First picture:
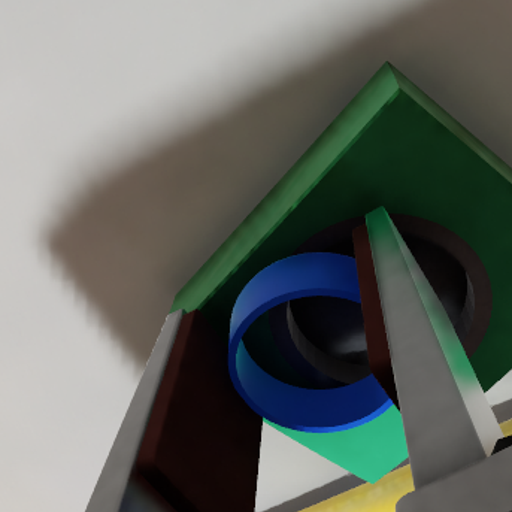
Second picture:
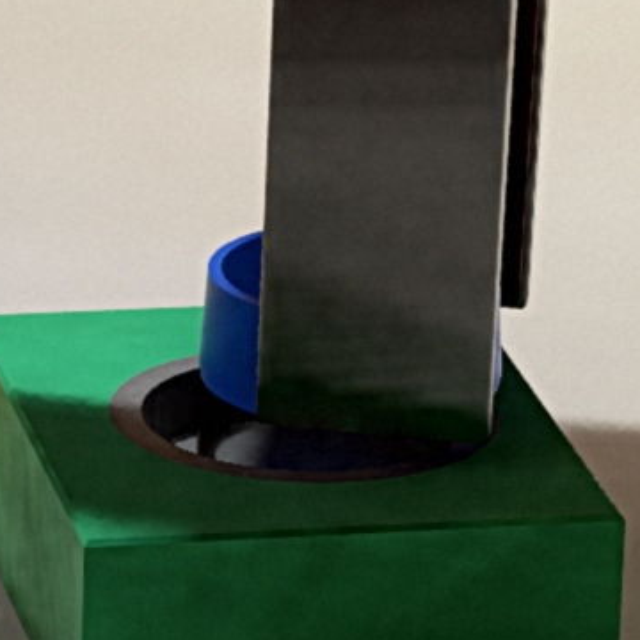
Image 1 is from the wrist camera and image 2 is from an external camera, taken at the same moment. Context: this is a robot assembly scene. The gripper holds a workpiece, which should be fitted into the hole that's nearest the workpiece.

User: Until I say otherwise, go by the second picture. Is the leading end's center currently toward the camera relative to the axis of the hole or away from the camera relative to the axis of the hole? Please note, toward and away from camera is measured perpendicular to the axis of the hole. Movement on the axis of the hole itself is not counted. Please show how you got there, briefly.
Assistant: The second picture: leading end at (349, 375), hole at (304, 413)
The first picture: leading end at (319, 328), hole at (381, 314)
Let g be the gap along the axis, d the offset away from the second picture's camera, and s the offset to the right in the second picture
s ≈ 4.8 mm
In the second picture it looks 4.2 mm out along the axis: 0.94 g + 0.35 d = 4.2
In the first picture it looks -11.8 mm across the axis (right is positive): -0.89 d - 0.46 s = -11.8
Solving: g = 0.5 mm, d = 10.8 mm
Final answer: Away
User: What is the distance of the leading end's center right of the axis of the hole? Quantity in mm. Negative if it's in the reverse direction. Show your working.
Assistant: Leading end at (349, 375), hole at (304, 413)
Gap along the axis ≈ 0.5 mm
Pushed straight in, it lands at (349, 380)
Its miss has a component of 44.1 px right
Scale that way ≈ 9.22 px/mm
Offset = 44.1 / 9.22 = 4.8 mm
Final answer: 4.8
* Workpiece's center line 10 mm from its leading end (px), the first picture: (320, 358)
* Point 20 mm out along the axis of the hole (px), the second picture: (310, 237)
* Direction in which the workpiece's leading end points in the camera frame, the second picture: [-0.05, 0.93, 0.36]
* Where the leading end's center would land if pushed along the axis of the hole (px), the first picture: (319, 326)
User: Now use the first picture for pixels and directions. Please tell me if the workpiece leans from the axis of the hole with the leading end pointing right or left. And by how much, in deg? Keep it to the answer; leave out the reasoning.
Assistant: 0°
